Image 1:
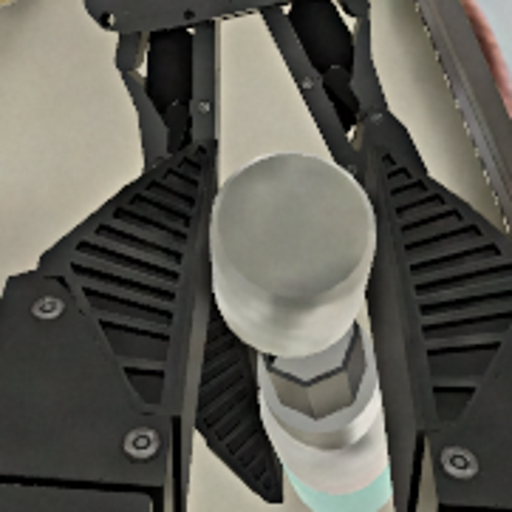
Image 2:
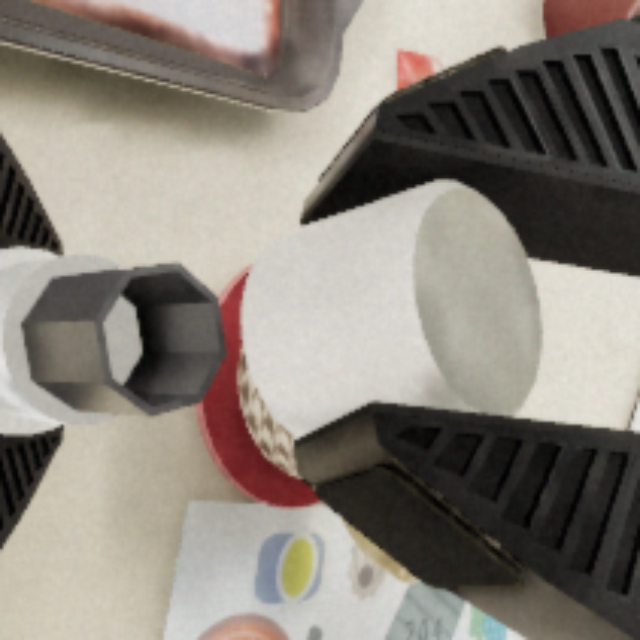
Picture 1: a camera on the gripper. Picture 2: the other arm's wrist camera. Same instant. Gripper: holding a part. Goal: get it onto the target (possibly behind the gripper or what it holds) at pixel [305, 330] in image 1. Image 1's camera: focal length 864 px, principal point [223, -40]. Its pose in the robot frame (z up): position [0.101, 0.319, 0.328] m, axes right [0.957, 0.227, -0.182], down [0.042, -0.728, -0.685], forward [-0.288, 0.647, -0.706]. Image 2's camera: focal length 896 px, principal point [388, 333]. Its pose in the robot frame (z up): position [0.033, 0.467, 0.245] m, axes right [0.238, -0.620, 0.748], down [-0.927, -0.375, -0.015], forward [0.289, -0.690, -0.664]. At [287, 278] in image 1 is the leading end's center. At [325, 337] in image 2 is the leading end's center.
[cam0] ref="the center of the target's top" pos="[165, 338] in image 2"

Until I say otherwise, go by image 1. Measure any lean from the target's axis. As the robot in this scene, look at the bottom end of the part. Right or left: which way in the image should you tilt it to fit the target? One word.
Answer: right
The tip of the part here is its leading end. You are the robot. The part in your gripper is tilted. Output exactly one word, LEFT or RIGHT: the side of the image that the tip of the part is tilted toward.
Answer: LEFT
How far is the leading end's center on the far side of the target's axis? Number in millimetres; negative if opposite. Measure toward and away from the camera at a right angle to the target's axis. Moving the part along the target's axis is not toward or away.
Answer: -2.5
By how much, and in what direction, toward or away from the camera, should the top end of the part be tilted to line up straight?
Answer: 4° away from the camera
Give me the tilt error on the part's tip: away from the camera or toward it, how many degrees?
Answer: Away from the camera, 4°
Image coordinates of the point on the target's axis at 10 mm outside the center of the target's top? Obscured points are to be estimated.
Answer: [300, 313]
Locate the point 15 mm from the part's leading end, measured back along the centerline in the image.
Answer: [290, 246]
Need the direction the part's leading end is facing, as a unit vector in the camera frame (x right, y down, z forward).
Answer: [0.02, 0.67, 0.74]
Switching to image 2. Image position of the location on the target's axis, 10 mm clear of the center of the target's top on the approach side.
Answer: [203, 337]
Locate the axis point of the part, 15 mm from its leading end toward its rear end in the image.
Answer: [412, 317]
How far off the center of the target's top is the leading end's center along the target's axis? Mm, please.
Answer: 33.7 mm
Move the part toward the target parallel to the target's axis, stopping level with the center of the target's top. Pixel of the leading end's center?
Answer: [178, 340]
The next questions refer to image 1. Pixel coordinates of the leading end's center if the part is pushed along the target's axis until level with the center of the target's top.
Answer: [306, 341]
